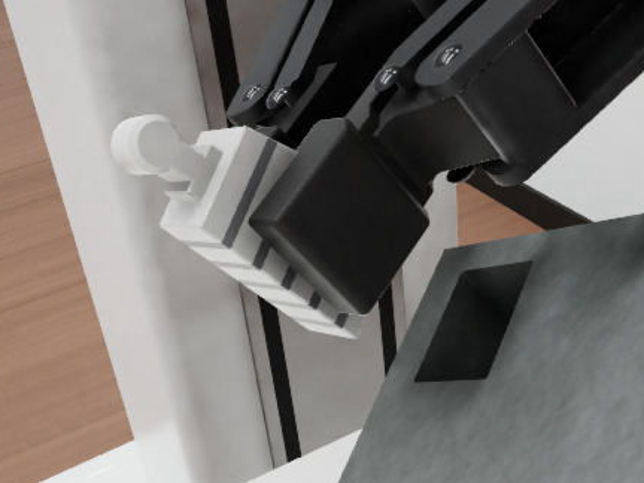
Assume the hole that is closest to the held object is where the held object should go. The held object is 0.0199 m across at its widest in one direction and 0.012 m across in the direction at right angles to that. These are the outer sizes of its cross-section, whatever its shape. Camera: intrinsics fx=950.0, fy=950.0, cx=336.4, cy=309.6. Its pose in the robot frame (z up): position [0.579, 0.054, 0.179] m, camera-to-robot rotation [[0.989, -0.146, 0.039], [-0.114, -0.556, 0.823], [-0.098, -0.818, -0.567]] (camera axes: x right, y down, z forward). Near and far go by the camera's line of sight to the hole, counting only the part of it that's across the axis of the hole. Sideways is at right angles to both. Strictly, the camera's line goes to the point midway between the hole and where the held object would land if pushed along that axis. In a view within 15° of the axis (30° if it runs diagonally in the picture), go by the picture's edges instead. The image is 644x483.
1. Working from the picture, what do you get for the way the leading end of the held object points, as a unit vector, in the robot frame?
[0.68, 0.15, -0.71]

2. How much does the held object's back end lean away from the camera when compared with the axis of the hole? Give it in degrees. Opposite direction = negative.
-6

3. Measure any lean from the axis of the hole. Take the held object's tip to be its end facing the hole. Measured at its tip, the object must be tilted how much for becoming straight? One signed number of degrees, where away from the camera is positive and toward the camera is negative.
-6°

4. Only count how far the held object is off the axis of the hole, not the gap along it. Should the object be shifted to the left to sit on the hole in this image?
No

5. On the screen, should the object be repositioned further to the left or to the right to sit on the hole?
It should be repositioned further to the right.

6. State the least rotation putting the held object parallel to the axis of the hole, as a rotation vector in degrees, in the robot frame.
[-7, 11, -5]

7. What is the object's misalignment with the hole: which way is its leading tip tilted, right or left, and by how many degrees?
Right, 13 degrees

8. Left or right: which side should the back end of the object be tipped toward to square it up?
Right

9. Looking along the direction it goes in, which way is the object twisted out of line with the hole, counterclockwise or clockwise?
It's twisted 13° clockwise out of line.

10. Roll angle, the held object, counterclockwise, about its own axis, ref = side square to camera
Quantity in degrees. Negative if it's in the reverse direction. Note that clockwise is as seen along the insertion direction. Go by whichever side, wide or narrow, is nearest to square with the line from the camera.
14

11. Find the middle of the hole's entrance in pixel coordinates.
x=473, y=321

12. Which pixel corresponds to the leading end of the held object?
x=359, y=271

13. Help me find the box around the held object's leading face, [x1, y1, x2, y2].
[309, 208, 411, 340]

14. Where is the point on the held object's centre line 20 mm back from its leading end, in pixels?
x=249, y=206

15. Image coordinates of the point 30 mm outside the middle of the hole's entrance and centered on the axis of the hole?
x=354, y=189

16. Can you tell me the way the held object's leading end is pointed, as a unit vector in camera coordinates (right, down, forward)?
[0.73, 0.40, 0.55]

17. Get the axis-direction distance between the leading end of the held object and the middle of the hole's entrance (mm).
20.4

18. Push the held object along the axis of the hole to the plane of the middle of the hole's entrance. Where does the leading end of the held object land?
x=439, y=354
